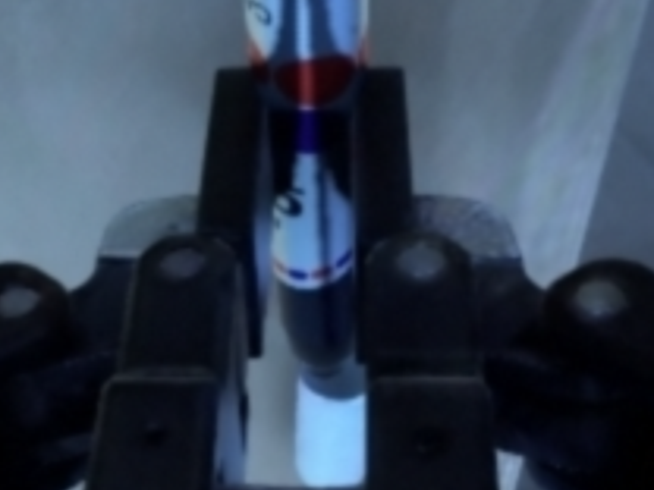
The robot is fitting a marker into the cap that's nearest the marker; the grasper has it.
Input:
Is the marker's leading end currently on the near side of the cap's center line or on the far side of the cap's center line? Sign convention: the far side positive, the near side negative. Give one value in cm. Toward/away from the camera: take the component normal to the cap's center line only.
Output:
-0.28
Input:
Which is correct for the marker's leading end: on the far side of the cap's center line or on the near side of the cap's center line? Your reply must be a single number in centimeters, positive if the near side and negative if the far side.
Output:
0.28
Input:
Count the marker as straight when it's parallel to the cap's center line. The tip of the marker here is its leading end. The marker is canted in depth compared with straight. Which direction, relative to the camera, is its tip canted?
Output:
Away from the camera
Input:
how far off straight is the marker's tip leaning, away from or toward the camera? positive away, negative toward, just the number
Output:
+14°
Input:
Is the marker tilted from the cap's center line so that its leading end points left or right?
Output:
Right
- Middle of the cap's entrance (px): [338, 371]
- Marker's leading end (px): [324, 375]
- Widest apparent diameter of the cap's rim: 77 px
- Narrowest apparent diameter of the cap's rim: 56 px
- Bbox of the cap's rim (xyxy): [299, 343, 377, 400]
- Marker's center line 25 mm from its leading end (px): [321, 302]
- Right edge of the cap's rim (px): [377, 374]
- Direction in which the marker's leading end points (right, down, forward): [0.12, 0.52, 0.85]
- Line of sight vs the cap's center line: 43°
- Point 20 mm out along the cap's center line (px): [344, 292]
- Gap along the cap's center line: 0.17 cm
